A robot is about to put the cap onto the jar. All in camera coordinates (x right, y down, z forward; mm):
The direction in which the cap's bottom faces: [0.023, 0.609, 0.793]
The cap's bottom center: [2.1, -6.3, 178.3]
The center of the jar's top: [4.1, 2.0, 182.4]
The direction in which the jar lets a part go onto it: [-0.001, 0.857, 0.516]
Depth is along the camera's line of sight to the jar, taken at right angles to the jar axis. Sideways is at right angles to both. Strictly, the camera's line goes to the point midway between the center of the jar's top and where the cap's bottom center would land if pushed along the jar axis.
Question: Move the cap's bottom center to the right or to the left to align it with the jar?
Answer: Right
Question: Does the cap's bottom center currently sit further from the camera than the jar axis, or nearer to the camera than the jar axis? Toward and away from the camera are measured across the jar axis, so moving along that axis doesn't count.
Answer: Further
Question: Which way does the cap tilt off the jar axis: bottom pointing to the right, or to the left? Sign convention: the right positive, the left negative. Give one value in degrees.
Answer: 1
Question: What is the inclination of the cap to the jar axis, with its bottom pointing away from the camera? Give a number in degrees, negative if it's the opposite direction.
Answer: 21
